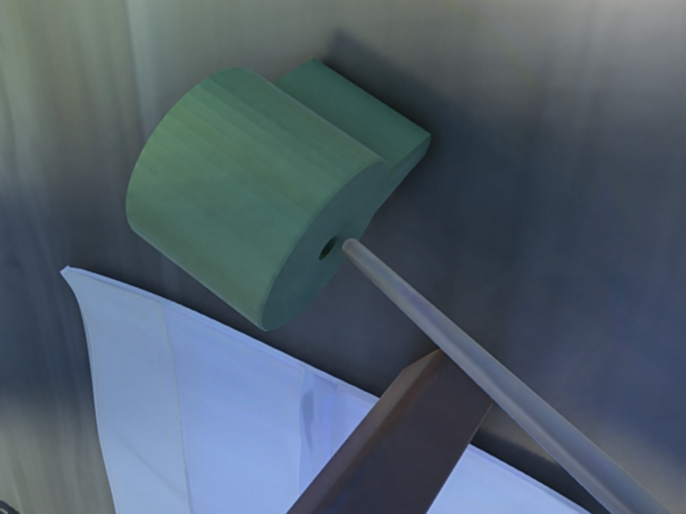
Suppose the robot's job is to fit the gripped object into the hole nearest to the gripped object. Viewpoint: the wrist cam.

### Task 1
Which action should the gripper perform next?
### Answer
Tilt the gripped object's back end 6° up in the image and 8° away from the camera, pivoting on its leading end. Shift the gripped object 3.1 mm down in the image and 2.6 mm towards the camera. Then slide it straight in.
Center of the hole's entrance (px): (328, 248)
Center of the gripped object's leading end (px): (345, 242)
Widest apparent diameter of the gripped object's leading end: 19 px
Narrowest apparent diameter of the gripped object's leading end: 7 px
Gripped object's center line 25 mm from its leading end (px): (433, 322)
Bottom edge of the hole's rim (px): (319, 260)
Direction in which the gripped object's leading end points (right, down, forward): [-0.69, -0.64, 0.35]
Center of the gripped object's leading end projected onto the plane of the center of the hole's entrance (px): (339, 237)
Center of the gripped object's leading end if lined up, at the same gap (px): (334, 252)
